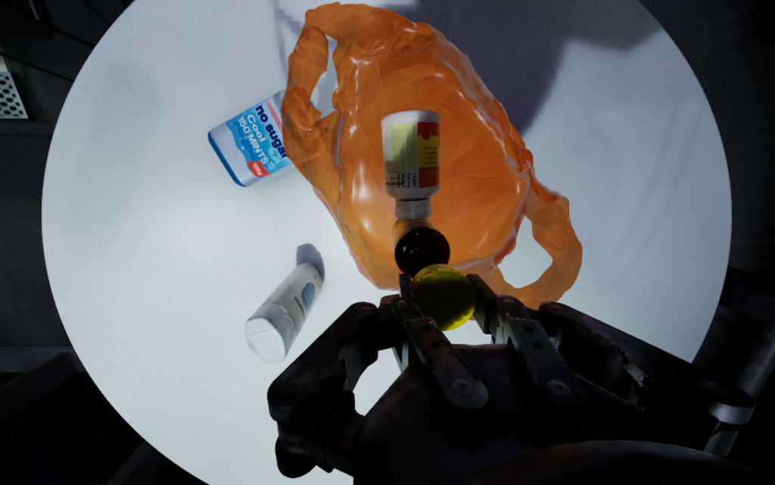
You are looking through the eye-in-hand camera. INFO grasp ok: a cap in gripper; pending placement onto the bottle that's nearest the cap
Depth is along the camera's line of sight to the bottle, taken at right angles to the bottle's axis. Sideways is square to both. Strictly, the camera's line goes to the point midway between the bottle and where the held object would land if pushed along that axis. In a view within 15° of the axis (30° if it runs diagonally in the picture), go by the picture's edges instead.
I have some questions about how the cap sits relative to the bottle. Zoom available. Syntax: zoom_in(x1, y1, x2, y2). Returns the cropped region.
zoom_in(380, 230, 490, 340)
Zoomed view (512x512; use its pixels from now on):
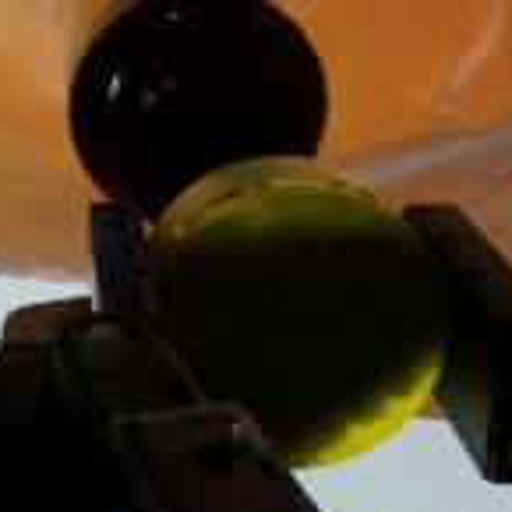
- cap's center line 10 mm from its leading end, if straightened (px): [290, 326]
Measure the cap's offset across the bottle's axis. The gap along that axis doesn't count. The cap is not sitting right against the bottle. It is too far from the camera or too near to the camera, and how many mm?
Too far from the camera, by 4.8 mm.
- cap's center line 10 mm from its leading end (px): [290, 321]
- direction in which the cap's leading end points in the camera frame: [0.00, -0.24, 0.97]
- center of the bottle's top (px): [219, 162]
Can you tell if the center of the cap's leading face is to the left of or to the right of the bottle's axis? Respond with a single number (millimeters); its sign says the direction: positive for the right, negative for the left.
0.7
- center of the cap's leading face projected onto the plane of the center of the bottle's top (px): [232, 184]
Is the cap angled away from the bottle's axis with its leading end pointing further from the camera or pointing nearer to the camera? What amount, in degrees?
4 deg further
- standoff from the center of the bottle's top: 36.0 mm
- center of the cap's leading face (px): [275, 288]
